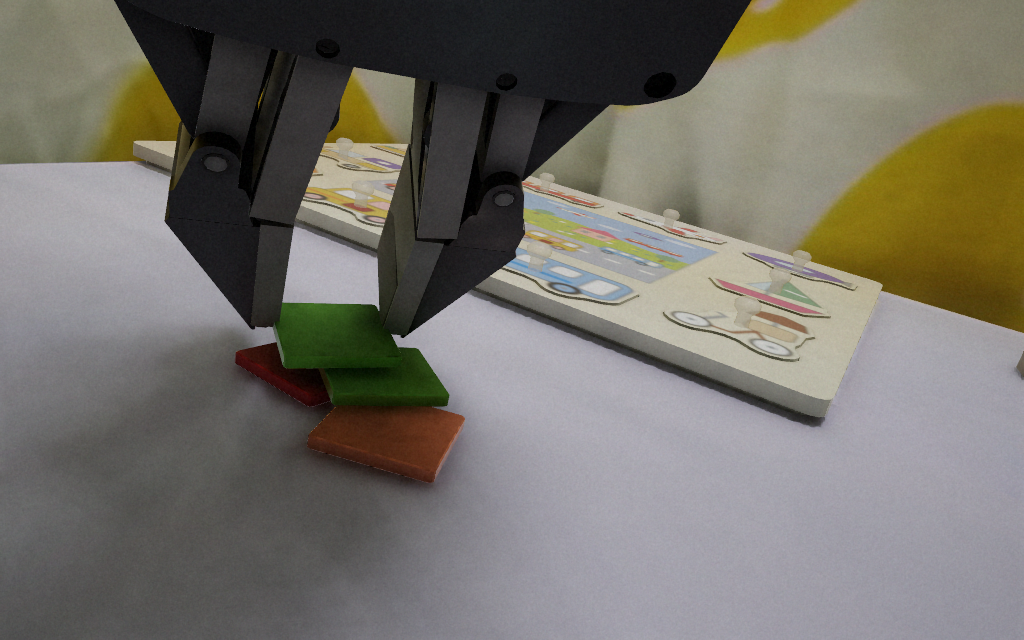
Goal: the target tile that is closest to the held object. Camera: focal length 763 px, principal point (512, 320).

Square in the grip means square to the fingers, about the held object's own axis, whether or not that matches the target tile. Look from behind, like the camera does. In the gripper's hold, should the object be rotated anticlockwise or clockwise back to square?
It should be rotated clockwise by 7 degrees.

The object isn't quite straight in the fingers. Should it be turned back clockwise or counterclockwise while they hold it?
It should be turned back clockwise, 7 degrees.

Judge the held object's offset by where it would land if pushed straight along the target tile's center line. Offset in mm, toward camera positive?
-6.3 mm

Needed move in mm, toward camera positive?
6.3 mm

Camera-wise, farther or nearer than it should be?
Farther

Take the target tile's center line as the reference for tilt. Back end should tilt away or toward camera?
away

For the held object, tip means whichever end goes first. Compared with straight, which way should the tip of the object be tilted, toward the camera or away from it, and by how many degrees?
Toward the camera, 6°

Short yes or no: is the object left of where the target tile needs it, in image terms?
Yes
